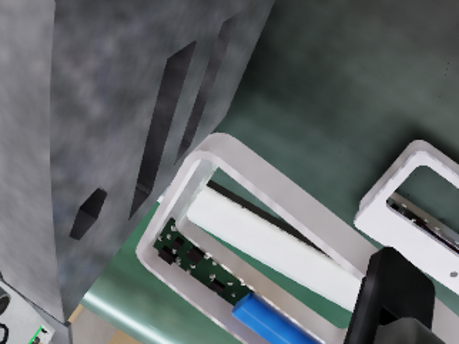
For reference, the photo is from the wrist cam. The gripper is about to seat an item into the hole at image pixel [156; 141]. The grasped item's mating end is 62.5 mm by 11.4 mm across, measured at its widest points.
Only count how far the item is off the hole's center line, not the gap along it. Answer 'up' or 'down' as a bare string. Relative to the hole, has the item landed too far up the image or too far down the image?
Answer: down
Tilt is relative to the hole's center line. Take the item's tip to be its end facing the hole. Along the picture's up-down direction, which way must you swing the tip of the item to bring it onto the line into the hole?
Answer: Downward
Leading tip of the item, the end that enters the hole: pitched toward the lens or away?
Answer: Toward the lens
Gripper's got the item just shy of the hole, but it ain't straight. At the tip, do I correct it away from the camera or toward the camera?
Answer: Away
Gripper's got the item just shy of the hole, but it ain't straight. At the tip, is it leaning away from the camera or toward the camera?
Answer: Toward
